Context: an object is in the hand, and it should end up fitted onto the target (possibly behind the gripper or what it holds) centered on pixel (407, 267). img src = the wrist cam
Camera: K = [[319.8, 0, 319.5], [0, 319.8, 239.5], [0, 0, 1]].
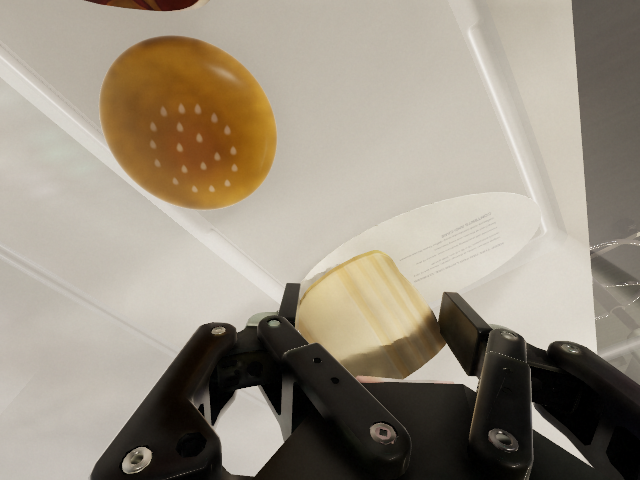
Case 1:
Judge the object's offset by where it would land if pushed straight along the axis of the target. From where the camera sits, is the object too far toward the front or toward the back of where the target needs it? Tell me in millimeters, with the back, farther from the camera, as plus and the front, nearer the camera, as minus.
+3.9 mm
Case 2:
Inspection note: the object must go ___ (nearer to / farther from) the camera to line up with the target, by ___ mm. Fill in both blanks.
Nearer to, 3.9 mm
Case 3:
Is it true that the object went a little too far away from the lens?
Yes
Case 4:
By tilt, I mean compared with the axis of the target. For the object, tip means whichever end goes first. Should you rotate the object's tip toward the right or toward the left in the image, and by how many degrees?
Toward the right, 7°
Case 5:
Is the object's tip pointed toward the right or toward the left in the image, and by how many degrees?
Toward the left, 7°
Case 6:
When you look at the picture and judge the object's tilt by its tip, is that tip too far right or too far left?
The tip is too far left.
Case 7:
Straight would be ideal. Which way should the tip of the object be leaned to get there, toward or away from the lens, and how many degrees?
Toward the lens, 25°
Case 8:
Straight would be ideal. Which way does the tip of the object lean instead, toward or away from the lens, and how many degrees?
Away from the lens, 25°
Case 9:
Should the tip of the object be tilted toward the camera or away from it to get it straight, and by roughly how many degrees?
Toward the camera, 25°
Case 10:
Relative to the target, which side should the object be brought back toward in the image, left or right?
Right
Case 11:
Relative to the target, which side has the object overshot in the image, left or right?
Left
